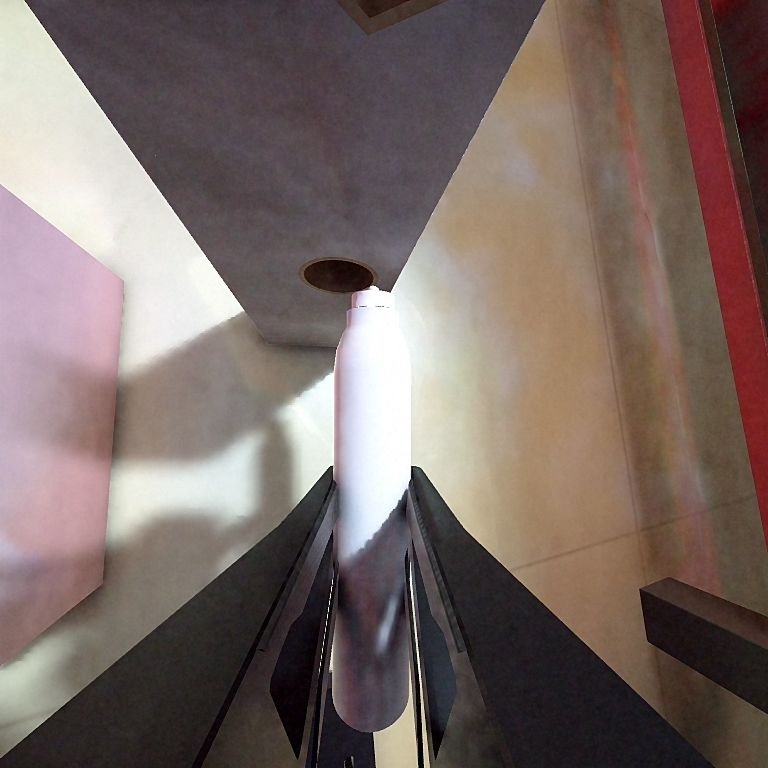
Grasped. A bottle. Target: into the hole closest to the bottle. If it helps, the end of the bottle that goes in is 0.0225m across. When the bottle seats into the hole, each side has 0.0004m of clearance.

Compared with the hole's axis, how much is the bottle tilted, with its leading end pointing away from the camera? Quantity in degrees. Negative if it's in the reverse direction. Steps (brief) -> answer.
If it were straight, the bottle would be seen about 65° from end-on
It's seen about 72° from end-on
Its back end leans 72 - 65 = 7° away from the camera, so its leading end points towards the camera
Answer: -7

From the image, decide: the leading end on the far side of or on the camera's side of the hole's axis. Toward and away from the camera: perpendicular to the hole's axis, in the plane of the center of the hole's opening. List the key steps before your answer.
Leading end at [373, 286], hole at [339, 278]
Gap along the axis ≈ 7.9 mm
Pushed straight in, it lands at [373, 261]
Its miss has a component of 18.6 px towards the camera
Scale that way ≈ 1.54 px/mm
Offset = 18.6 / 1.54 = 12.1 mm
Answer: camera's side
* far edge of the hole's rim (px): [340, 292]
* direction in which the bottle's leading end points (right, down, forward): [0.01, -1.00, -0.01]
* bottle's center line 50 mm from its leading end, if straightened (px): [372, 457]
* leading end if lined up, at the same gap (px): [338, 300]
